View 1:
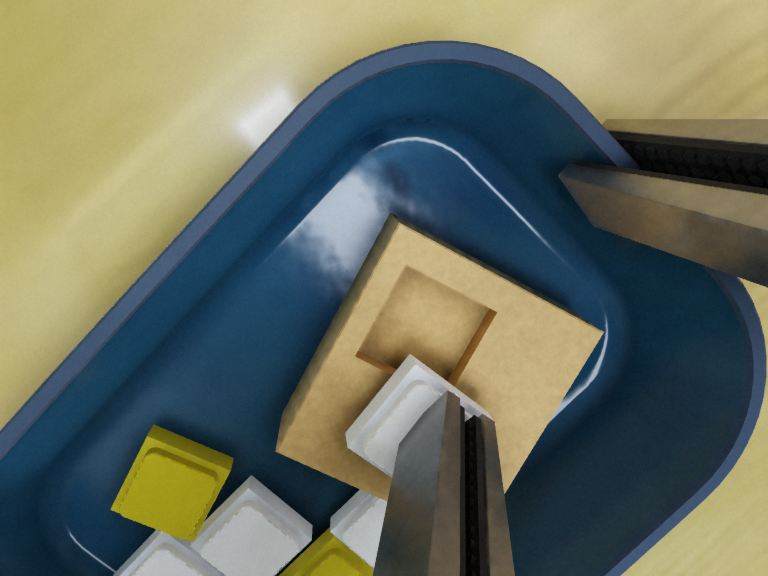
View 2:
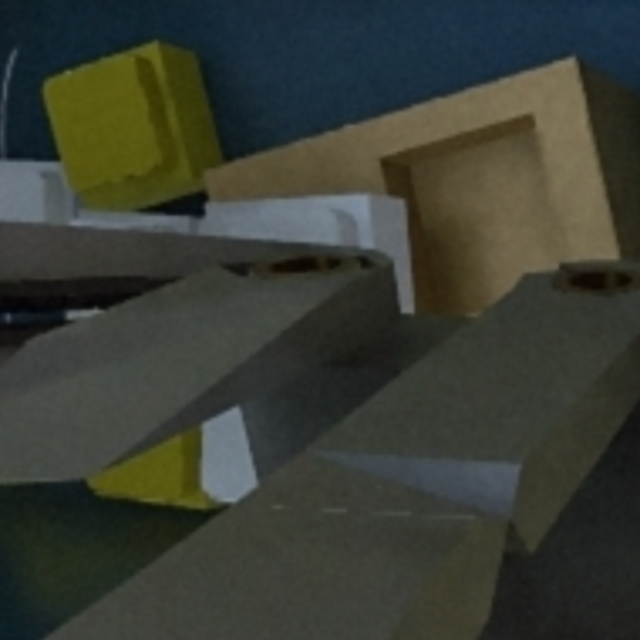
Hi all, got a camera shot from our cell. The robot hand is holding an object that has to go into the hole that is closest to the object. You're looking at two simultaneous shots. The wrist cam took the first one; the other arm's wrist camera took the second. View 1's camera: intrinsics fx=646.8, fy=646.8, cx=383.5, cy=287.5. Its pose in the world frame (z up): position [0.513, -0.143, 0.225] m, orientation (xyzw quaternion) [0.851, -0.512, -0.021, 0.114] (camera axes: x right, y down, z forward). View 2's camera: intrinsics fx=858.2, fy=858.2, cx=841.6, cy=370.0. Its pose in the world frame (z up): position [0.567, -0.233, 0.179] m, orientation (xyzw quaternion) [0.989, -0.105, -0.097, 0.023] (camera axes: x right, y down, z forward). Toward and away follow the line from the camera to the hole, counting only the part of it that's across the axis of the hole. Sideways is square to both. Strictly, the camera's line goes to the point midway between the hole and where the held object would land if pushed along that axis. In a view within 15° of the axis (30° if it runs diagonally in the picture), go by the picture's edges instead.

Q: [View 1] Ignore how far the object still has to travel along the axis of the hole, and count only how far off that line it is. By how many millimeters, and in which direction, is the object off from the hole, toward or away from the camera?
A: 21.4 mm away from the camera

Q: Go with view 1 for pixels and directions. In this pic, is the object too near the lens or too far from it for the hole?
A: Too far

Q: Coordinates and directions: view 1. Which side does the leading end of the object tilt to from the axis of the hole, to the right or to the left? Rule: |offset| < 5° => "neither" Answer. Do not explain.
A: neither

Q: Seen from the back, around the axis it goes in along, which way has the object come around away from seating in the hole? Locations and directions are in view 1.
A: Clockwise

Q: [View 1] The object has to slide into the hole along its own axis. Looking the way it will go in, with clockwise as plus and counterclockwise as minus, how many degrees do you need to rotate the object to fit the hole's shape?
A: -10°
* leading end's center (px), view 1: (416, 421)
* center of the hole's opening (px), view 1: (426, 334)
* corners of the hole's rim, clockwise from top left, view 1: (405, 264), (497, 312), (445, 400), (354, 356)
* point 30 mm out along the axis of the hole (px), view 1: (442, 366)
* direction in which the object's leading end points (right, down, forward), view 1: [-0.12, -0.21, 0.97]
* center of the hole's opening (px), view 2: (474, 222)
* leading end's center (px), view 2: (335, 291)
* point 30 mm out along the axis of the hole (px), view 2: (354, 201)
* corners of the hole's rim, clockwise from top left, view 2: (378, 157), (533, 112), (572, 289), (417, 327)
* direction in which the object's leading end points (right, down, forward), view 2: [0.16, -0.10, 0.98]
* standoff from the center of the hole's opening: 10.4 mm
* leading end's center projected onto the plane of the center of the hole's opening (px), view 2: (376, 292)
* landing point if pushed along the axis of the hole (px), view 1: (412, 408)
